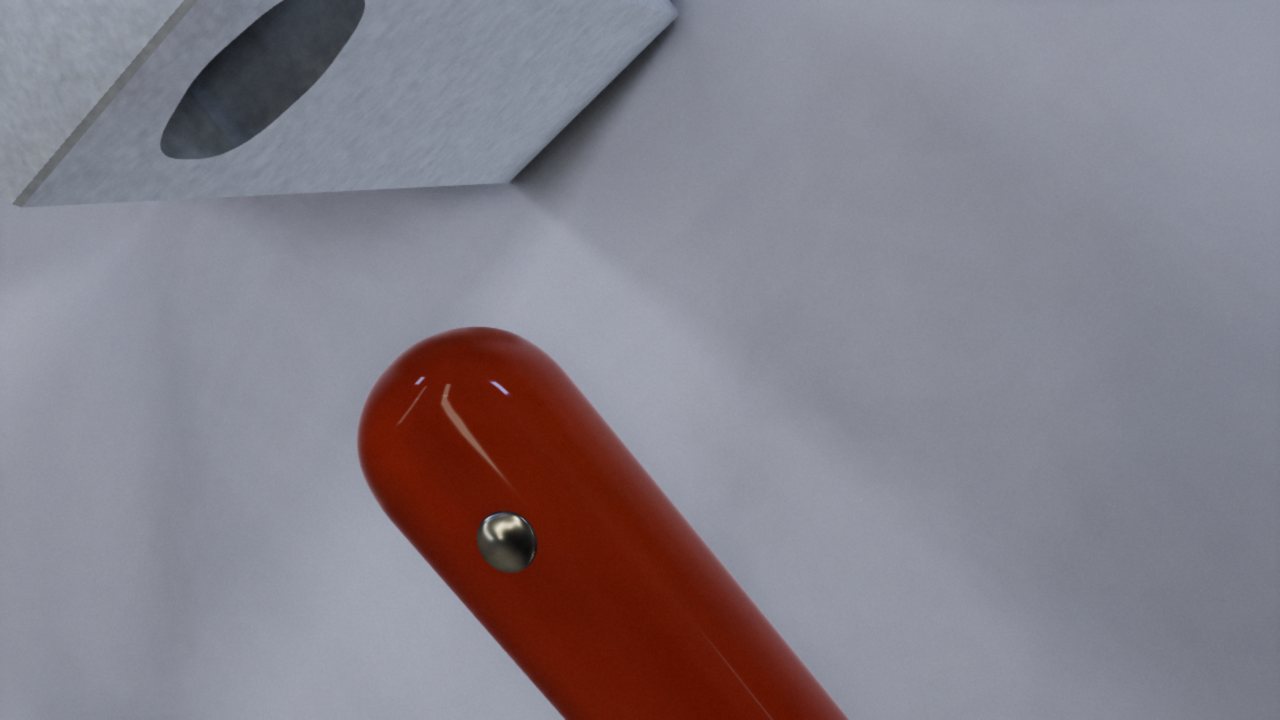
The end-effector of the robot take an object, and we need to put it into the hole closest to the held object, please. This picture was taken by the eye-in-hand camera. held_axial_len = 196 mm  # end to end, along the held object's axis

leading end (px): (400, 354)
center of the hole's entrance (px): (264, 75)
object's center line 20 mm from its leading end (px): (564, 547)
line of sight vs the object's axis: 82°
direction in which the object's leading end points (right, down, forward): [-0.65, -0.76, 0.03]
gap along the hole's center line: 23.8 mm
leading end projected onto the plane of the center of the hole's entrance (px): (222, 129)
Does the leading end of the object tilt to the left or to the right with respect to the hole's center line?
left
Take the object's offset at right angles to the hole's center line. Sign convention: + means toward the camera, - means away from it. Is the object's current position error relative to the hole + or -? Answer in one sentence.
The error is -.
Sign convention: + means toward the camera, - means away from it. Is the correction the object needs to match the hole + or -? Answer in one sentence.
The correction is +.
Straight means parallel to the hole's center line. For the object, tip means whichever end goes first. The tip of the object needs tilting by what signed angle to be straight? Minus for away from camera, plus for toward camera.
-5°
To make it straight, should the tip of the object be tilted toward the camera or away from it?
The tip should be tilted 5° away from the camera.
